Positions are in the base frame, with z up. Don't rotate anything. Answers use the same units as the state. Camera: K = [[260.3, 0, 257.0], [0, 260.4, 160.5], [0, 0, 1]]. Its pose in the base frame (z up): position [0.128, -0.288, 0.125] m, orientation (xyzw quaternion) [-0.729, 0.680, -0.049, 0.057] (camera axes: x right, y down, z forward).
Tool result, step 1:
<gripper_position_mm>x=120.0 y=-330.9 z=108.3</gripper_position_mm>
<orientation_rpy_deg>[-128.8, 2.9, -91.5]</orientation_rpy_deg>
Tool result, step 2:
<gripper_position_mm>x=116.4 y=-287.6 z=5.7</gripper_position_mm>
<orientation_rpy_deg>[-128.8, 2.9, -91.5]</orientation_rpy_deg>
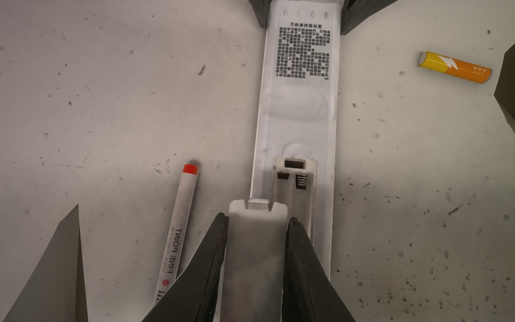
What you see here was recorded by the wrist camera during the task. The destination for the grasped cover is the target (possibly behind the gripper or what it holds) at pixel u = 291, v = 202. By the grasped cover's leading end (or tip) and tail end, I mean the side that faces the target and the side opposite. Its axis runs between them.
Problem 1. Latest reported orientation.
[-128.8, 2.9, -91.5]
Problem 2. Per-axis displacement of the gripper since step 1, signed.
x=-3.6 y=43.3 z=-102.6
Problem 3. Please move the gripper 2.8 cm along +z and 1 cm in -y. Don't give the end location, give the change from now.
x=0.0 y=-10.0 z=28.0
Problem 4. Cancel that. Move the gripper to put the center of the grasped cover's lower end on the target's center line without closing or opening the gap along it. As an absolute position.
x=117.9 y=-306.1 z=5.7
